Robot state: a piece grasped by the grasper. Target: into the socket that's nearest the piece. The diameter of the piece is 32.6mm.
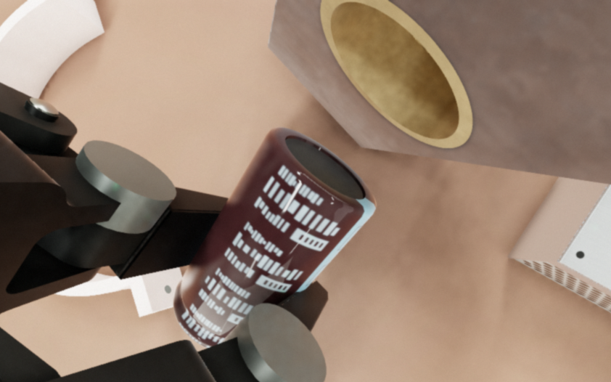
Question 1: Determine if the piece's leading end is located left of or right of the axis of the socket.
right
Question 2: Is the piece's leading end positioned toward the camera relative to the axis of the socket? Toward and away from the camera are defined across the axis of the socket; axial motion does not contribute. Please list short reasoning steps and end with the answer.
Leading end at (327, 165), socket at (390, 80)
Gap along the axis ≈ 24.4 mm
Pushed straight in, it lands at (396, 89)
Its miss has a component of 2.0 px away from the camera
Scale that way ≈ 1.77 px/mm
Offset = 2.0 / 1.77 = 1.1 mm
So: no
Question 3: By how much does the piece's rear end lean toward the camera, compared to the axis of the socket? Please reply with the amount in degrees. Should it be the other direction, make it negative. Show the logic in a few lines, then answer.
If it were straight, the piece would be seen about 85° from end-on
It's seen about 105° from end-on
Its rear end leans 105 - 85 = 20° away from the camera, so its leading end points toward the camera
So: -20
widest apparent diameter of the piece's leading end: 133 px
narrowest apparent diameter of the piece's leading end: 36 px
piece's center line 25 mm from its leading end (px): (276, 235)
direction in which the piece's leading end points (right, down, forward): [0.57, -0.70, -0.44]
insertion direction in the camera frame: [0.67, -0.73, -0.10]
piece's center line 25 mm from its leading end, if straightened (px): (261, 239)
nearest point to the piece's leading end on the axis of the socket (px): (320, 158)
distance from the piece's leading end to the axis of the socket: 2.6 mm
